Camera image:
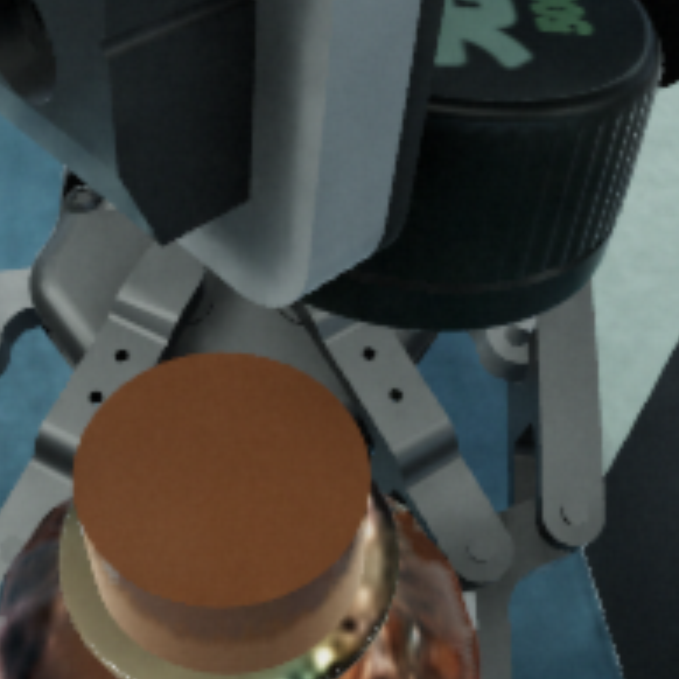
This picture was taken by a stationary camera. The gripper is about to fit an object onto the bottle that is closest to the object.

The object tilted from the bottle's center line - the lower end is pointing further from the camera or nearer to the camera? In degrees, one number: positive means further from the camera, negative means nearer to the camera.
-3.2
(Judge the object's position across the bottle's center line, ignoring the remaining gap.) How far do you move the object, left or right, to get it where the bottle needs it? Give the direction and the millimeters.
12 mm left
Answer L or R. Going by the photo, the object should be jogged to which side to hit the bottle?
L
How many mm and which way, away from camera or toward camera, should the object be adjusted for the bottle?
10 mm toward the camera.
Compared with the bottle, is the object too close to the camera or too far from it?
Too far
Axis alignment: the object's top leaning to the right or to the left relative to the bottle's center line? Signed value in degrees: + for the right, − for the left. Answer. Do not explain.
2.0
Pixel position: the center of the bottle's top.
[221, 469]
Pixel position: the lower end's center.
[398, 175]
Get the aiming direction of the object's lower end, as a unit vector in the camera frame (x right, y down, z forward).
[0.01, 0.55, 0.84]
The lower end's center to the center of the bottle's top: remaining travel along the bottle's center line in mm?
24 mm
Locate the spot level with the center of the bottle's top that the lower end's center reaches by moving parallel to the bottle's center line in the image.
[365, 381]
